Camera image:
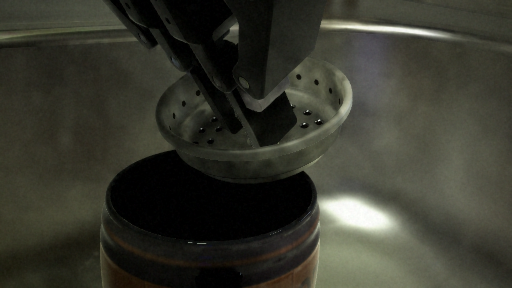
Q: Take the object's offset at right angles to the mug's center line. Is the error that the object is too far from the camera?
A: Yes
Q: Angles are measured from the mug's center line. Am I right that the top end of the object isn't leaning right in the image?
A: Yes
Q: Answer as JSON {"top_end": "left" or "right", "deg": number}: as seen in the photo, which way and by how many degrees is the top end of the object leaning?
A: {"top_end": "left", "deg": 9}
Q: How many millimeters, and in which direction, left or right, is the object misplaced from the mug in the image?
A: 18.8 mm, right
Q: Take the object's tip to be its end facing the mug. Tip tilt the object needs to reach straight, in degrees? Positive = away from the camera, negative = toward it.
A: -13°
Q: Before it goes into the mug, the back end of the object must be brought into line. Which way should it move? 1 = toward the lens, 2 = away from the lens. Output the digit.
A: 2
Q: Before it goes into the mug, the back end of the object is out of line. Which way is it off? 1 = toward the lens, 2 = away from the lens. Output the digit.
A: 1
